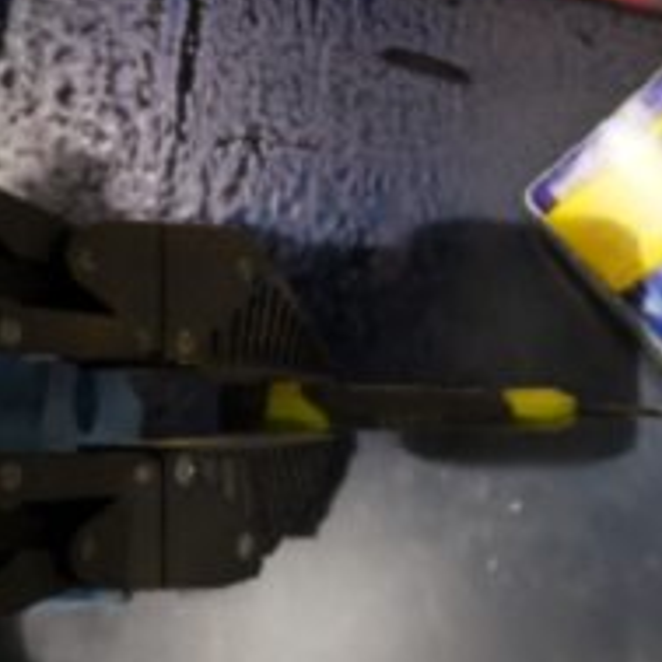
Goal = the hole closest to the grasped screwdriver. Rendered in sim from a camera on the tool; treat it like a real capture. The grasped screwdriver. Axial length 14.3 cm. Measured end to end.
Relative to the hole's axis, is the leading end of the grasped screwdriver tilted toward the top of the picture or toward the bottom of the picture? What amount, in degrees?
0°

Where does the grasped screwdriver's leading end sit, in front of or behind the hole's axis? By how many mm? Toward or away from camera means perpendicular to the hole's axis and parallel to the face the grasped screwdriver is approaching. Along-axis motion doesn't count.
Hard to tell from this view: somewhere between 5 mm in front and 6 mm behind. I'd look again from closer, or from another side.

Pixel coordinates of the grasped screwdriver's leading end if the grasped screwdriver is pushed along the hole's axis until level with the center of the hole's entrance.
(91, 407)

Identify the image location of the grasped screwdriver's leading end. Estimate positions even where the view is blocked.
(225, 408)

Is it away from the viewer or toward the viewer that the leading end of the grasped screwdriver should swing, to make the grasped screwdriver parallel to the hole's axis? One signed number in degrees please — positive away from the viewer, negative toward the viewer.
-7

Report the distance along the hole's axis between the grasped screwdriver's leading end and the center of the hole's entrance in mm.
32 mm

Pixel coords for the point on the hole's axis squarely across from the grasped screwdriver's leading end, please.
(223, 401)

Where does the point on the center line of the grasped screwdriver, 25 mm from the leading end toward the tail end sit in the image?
(321, 409)

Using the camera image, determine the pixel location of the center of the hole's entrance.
(86, 400)
